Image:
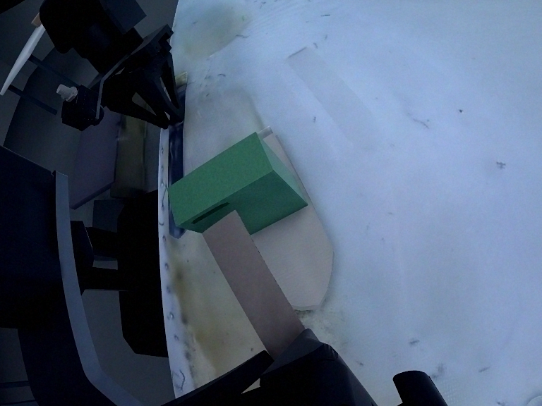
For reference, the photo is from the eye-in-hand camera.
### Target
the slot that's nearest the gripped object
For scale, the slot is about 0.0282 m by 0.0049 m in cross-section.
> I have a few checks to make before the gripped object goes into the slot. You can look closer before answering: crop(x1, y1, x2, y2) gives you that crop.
crop(90, 116, 380, 406)
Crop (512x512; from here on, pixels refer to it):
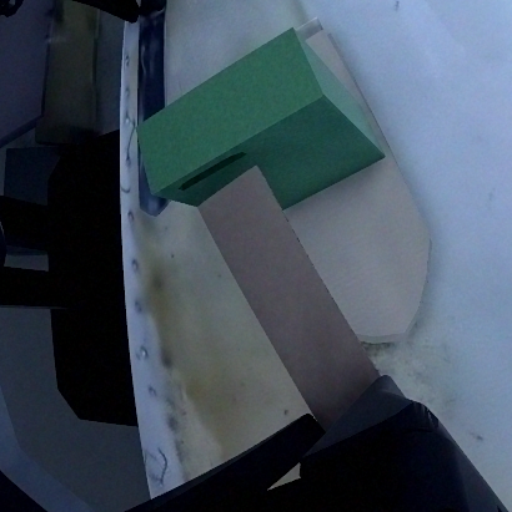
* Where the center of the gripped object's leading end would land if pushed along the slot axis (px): (217, 160)

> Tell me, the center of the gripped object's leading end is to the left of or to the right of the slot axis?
Right

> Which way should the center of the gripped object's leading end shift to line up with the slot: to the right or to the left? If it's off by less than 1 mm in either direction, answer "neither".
Left
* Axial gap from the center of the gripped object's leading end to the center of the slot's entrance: 9.8 mm

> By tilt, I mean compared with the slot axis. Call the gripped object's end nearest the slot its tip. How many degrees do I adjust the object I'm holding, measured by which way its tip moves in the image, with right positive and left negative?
9°

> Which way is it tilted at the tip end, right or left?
left
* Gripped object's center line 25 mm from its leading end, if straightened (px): (250, 258)

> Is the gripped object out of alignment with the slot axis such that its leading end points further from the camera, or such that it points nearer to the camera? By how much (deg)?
Nearer, 2°

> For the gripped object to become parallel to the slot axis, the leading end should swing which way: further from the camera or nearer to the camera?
Further

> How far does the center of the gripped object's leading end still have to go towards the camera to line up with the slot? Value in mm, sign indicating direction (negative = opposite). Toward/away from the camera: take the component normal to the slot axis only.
-6.2
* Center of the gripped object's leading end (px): (226, 186)
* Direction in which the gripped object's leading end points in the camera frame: [-0.50, -0.81, 0.30]
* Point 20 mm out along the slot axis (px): (227, 224)
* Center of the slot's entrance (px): (210, 171)
